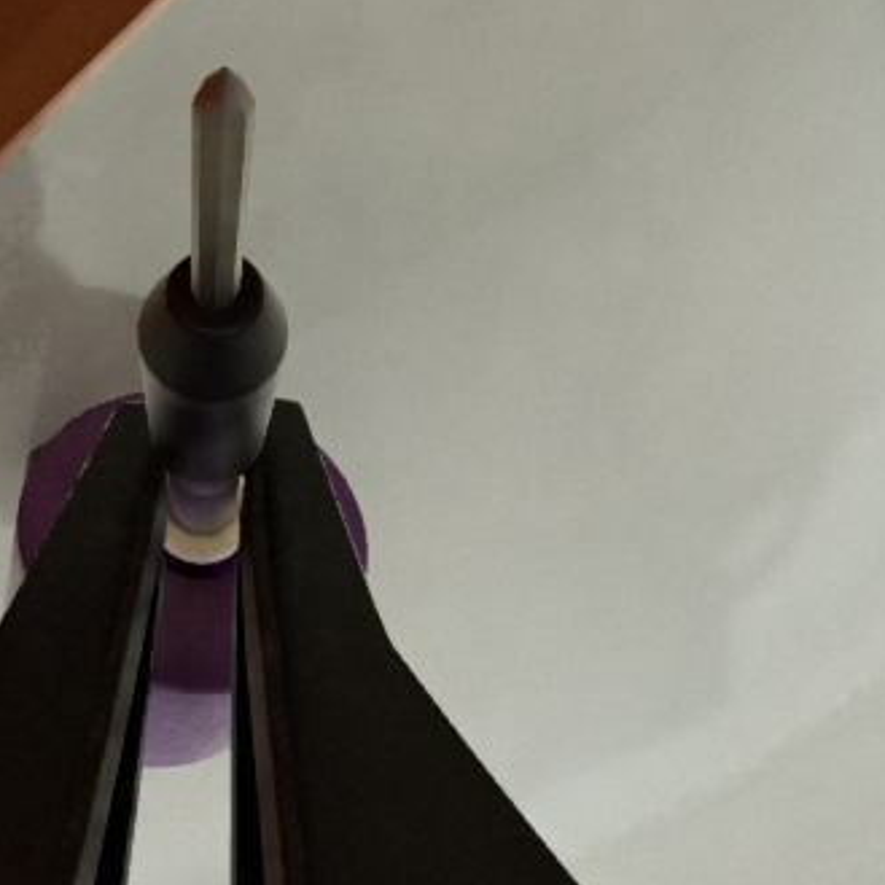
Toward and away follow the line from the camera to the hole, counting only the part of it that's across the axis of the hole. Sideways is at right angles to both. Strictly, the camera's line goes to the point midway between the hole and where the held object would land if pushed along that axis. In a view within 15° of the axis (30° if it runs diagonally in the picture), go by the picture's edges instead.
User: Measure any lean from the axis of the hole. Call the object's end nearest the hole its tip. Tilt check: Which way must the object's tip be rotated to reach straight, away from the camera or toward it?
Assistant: The tip must be rotated 23° toward the camera.
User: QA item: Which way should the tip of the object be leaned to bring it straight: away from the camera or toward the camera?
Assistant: The tip should be leaned 23° toward the camera.
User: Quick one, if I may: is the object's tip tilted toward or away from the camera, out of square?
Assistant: Away
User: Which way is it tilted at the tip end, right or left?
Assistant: right
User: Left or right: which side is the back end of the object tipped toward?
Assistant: Left
